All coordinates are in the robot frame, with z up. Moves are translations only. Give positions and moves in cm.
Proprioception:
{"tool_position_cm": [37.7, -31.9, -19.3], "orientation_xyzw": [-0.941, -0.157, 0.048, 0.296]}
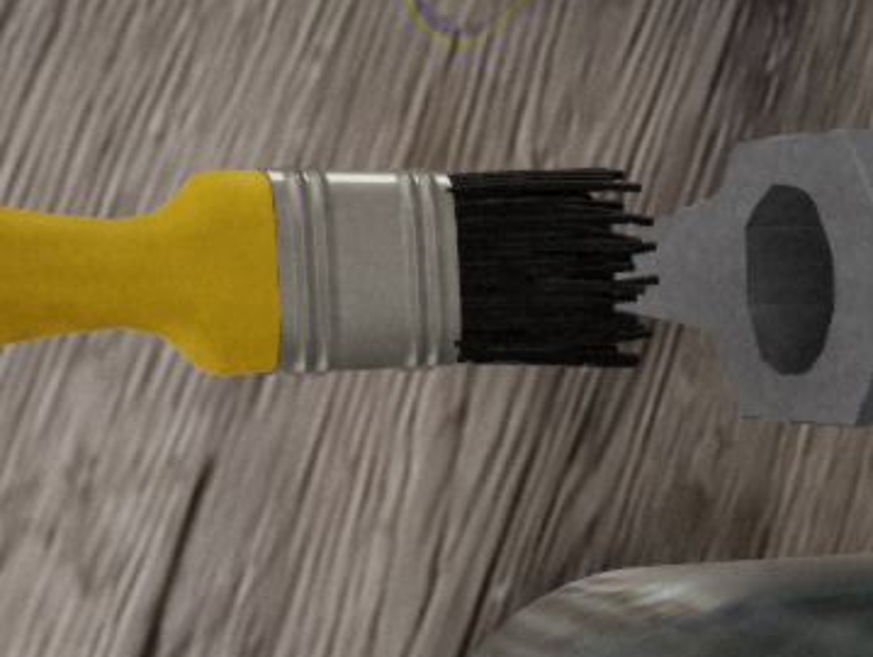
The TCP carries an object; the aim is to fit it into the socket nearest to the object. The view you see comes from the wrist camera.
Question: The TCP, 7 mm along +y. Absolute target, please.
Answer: [37.7, -31.2, -19.3]
